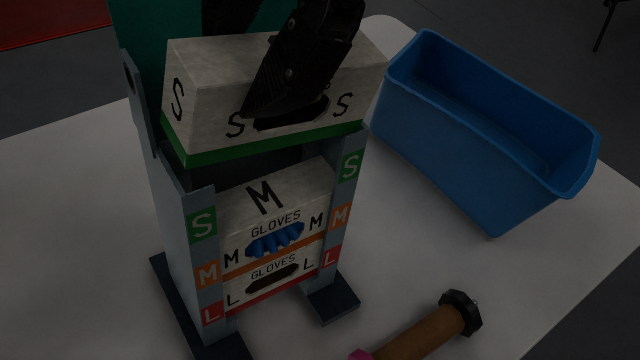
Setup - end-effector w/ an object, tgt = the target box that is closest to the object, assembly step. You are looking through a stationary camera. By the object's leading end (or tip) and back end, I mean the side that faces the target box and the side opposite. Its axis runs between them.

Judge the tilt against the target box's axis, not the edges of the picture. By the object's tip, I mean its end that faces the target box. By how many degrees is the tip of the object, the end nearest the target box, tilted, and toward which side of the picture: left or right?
11° to the left

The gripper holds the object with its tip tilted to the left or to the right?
The tip is tilted to the left.

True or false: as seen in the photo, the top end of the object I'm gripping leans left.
False
